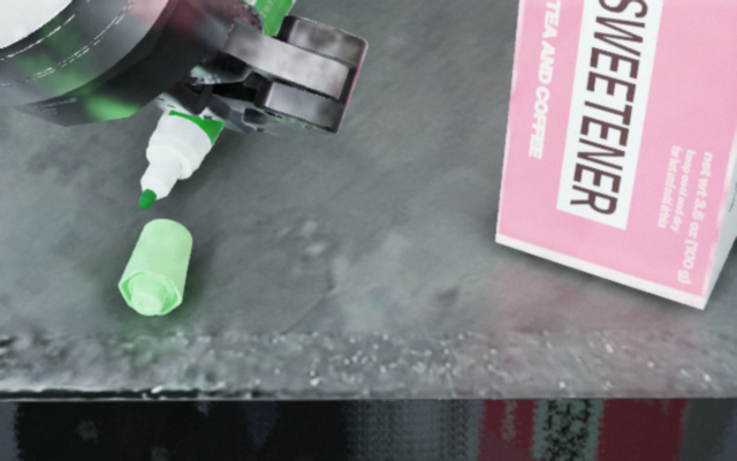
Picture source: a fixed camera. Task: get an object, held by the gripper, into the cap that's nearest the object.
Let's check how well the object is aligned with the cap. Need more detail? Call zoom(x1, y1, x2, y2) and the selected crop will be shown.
zoom(20, 80, 220, 280)
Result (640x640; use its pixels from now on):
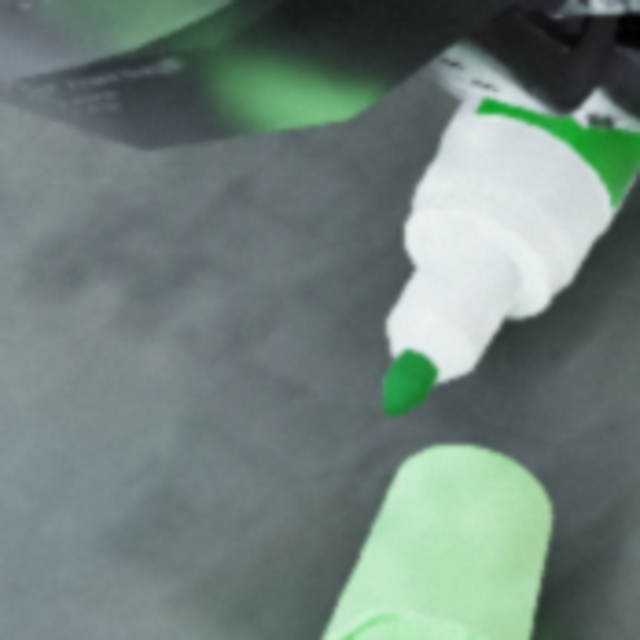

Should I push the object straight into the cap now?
Not yet. Swing the object's tail end 10 deg left and 11 deg to the far side, pivoting on its leading end. Shift the object 10 mm right. Then slide it straight in.

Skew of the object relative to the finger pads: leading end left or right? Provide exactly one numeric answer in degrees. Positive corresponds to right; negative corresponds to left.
0
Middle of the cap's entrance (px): (472, 503)
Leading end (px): (390, 412)
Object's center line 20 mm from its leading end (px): (481, 257)
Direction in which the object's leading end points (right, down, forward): [-0.38, 0.74, -0.56]
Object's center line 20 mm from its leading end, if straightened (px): (438, 267)
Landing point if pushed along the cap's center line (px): (373, 464)
